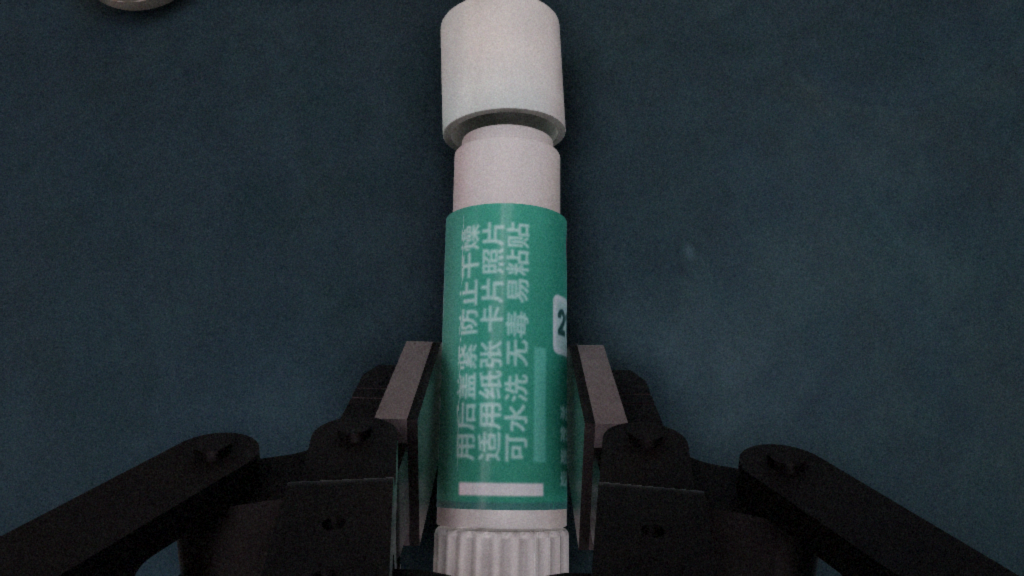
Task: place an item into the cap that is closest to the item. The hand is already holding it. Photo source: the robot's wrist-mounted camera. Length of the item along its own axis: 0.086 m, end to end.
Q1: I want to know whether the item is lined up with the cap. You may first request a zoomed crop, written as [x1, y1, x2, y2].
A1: [200, 26, 750, 576]
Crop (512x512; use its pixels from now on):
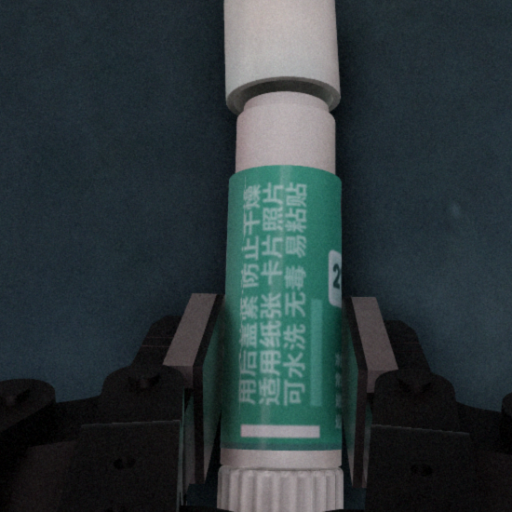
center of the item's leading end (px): (286, 108)
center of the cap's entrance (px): (283, 102)
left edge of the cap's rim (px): (233, 104)
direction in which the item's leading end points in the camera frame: [0.01, -0.97, 0.22]
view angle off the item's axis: 67°
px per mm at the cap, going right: 4.6
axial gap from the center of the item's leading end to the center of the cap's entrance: 2 mm
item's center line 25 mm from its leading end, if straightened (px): (290, 219)
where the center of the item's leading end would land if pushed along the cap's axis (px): (286, 102)

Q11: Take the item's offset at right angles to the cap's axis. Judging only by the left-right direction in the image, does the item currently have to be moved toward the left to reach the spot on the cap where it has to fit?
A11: Yes

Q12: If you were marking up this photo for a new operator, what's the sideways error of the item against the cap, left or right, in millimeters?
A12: Right, 1 mm

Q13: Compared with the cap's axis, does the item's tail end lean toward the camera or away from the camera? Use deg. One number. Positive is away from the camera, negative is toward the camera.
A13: 0

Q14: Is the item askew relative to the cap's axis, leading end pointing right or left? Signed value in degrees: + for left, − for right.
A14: -3
